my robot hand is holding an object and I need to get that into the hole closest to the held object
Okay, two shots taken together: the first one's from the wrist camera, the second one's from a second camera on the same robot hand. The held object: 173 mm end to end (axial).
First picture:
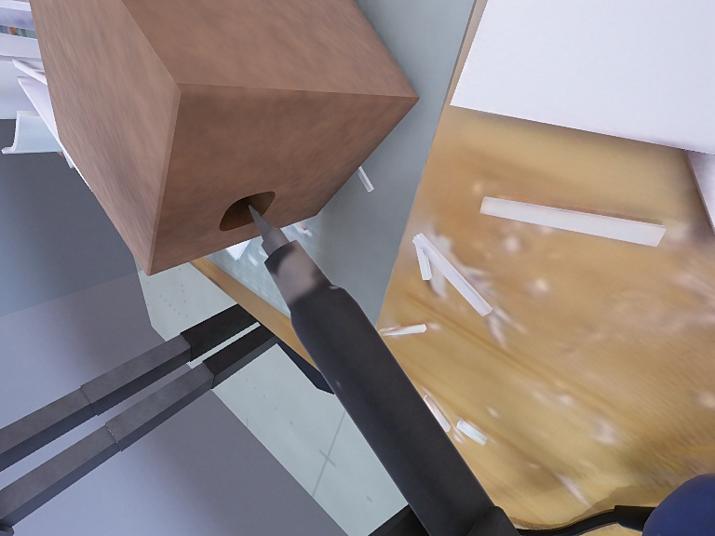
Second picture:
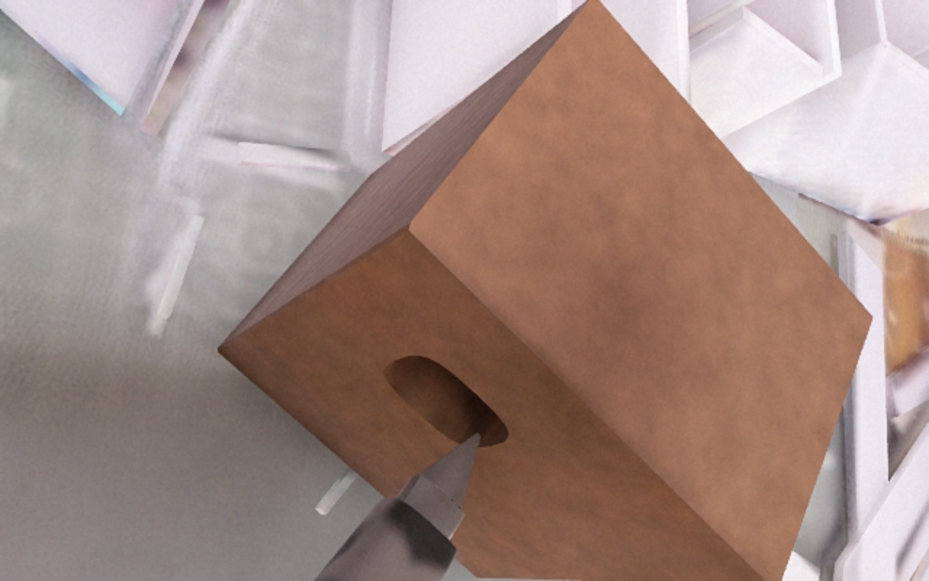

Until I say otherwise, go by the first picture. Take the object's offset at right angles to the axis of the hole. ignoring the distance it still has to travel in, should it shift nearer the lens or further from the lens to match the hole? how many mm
further from the lens, 6.3 mm
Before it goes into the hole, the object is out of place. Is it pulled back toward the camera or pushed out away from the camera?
Pulled back
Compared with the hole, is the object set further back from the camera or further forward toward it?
Further forward
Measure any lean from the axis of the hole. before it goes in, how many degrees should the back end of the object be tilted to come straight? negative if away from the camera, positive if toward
+2°
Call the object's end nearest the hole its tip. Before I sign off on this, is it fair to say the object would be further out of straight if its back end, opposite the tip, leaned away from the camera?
Yes
